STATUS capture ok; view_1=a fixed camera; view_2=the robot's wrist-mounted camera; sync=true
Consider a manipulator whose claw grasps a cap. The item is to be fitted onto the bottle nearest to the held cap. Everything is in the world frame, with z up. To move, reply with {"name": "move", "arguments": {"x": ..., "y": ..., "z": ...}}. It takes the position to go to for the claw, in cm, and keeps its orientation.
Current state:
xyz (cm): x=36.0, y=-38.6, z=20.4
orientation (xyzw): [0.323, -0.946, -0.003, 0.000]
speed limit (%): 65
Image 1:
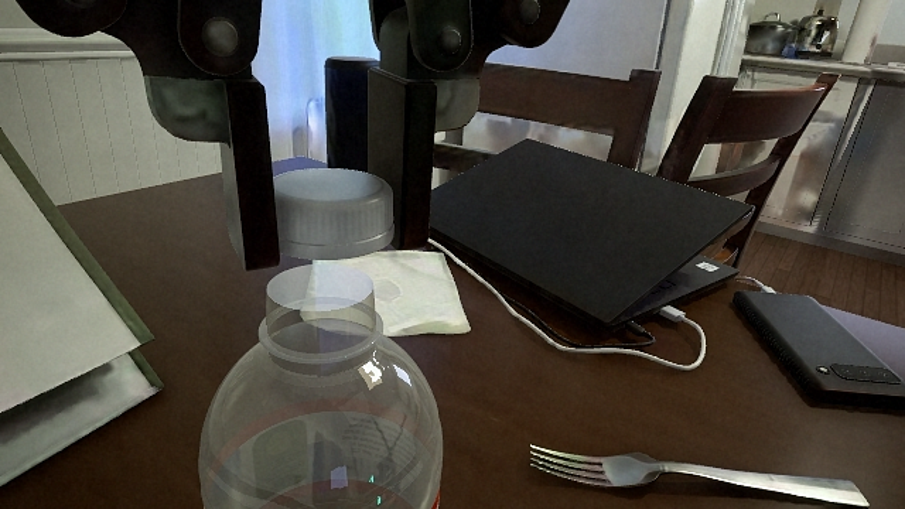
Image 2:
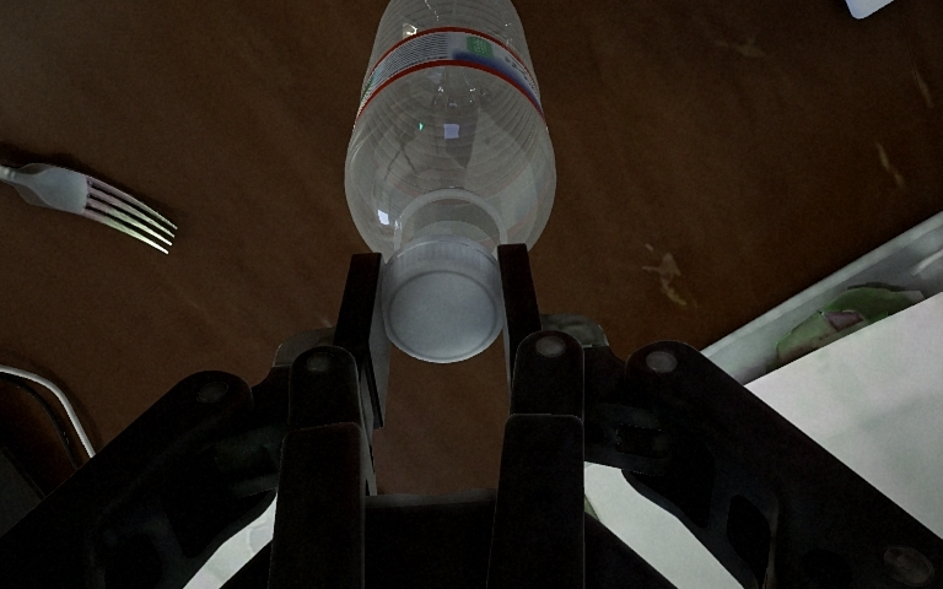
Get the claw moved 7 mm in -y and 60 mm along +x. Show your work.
Now at x=36.0, y=-38.6, z=20.4
Move by x=6.0, y=-0.7, z=0.0
x: 36.0 + 6.0 = 42.0
y: -38.6 - 0.7 = -39.3
z: 20.4 + 0.0 = 20.4
Answer: {"name": "move", "arguments": {"x": 42.0, "y": -39.3, "z": 20.4}}

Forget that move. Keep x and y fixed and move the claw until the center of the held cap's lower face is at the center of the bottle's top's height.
{"name": "move", "arguments": {"x": 36.0, "y": -38.6, "z": 19.0}}

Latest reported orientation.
[0.323, -0.946, -0.003, 0.000]
